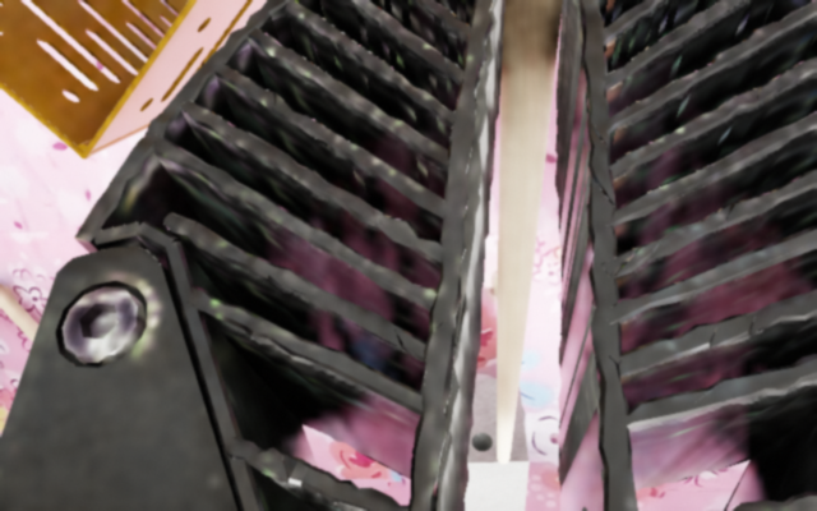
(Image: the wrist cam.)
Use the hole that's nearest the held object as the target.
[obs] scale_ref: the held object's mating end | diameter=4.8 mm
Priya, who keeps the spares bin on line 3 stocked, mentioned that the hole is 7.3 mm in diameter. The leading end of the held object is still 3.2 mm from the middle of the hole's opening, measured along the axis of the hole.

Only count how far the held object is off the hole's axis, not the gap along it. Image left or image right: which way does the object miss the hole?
Image right

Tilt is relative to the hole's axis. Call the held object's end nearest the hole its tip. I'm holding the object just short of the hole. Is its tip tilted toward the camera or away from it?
Away from the camera.

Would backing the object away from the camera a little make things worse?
No

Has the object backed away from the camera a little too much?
No
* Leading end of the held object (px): (503, 458)
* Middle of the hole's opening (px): (482, 442)
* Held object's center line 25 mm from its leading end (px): (504, 436)
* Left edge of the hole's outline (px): (471, 441)
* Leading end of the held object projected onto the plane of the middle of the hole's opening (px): (503, 463)
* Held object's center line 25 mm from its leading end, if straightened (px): (504, 419)
